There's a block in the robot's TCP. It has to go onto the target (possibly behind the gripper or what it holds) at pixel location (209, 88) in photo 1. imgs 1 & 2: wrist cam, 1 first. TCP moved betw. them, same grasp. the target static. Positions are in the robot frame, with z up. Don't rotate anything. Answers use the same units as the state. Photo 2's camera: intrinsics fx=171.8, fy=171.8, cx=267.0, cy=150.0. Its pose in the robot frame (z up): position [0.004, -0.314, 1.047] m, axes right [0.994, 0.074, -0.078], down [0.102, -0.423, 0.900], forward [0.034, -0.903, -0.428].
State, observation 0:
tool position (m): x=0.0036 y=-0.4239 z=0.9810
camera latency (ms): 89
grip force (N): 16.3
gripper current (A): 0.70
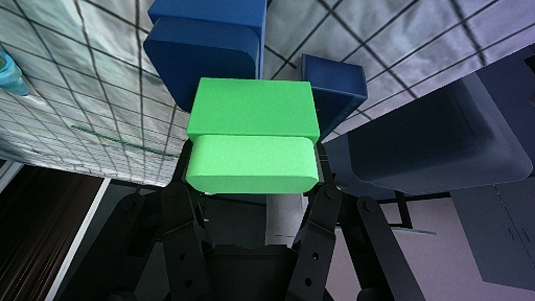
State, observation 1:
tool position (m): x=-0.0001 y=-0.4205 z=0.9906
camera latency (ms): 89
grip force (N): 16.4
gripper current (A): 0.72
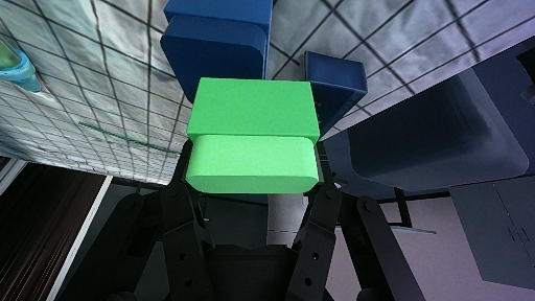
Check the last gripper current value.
0.72 A
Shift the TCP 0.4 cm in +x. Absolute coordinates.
x=0.0039 y=-0.4205 z=0.9906
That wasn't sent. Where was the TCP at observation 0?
x=0.0036 y=-0.4239 z=0.9810
